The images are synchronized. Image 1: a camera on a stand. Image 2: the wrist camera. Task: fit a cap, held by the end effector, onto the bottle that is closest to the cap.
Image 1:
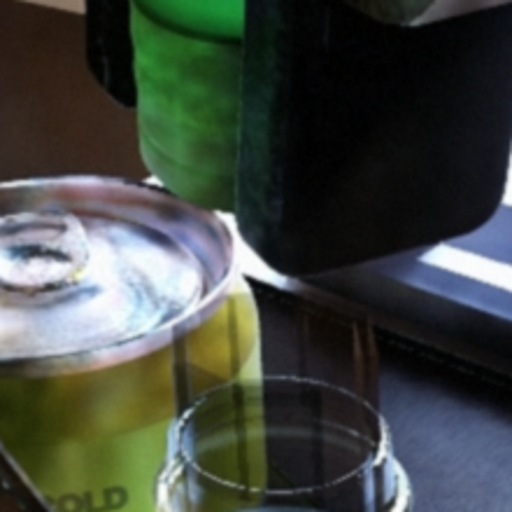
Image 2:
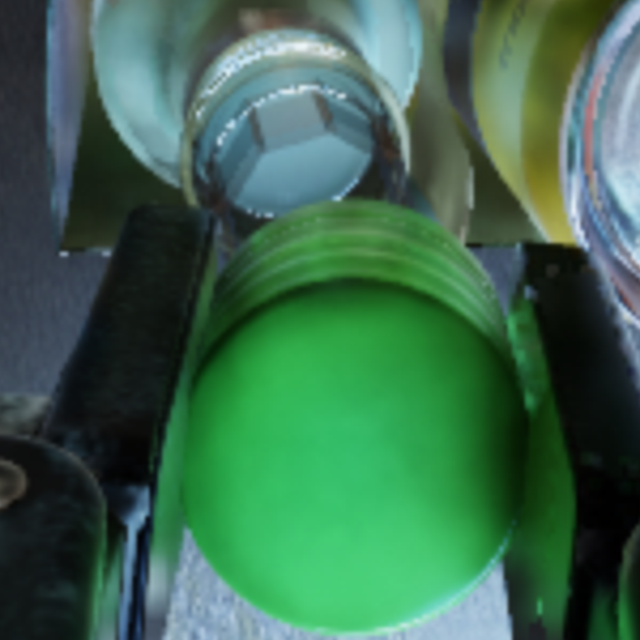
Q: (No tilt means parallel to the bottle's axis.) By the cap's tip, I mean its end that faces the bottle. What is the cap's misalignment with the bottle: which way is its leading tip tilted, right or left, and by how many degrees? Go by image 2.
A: Right, 7 degrees
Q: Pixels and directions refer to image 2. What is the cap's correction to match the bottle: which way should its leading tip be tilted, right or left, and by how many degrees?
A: Left, 7 degrees
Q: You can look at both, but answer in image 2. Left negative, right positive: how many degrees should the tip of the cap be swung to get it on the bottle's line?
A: -7°
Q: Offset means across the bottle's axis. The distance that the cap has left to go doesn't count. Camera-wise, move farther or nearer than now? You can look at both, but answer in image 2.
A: Nearer
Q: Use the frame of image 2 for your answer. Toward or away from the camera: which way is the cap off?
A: Away from the camera
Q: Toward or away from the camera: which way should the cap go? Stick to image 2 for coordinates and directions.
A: Toward the camera
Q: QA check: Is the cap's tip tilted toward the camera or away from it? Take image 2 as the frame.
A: The tip is tilted 7° away from the camera.
